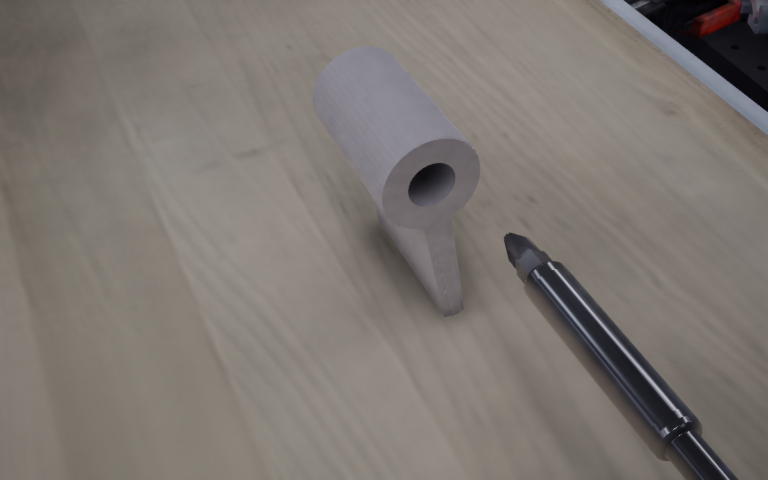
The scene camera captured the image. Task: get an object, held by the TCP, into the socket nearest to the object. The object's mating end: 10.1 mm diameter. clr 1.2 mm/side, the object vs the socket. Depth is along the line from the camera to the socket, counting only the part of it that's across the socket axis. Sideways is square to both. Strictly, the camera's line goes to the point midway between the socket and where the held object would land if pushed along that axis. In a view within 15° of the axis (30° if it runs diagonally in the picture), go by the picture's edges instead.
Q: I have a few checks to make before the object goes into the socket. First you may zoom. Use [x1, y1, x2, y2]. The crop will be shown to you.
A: [320, 70, 570, 320]
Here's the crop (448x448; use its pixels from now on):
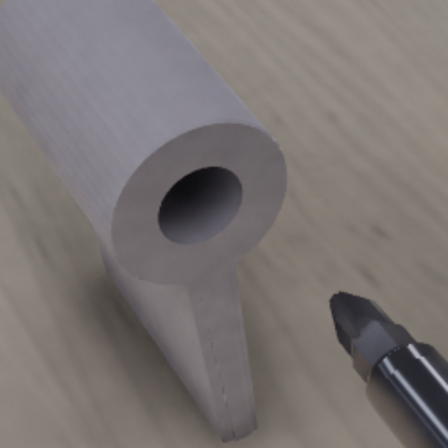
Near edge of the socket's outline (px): [179, 180]
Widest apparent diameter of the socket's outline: 94 px
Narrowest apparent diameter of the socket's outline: 66 px
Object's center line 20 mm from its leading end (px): [424, 402]
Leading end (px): [337, 298]
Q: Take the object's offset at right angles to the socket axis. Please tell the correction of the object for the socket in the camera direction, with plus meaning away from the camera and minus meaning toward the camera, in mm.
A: +0.7 mm
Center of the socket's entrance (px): [200, 206]
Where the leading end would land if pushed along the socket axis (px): [235, 173]
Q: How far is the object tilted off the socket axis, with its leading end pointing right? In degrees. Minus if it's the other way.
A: 0
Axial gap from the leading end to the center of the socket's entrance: 27.8 mm
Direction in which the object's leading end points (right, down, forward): [-0.41, -0.59, 0.70]
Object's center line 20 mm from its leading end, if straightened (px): [423, 403]
